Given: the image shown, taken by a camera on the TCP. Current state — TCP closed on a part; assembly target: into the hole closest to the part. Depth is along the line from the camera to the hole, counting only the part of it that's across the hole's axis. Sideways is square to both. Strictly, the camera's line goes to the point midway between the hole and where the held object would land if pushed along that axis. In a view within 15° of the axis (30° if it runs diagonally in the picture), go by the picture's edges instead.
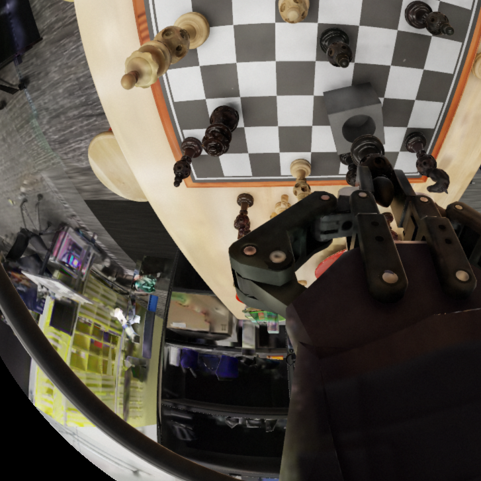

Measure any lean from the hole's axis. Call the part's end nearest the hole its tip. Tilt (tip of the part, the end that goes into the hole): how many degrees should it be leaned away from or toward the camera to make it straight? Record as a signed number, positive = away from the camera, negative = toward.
-20°
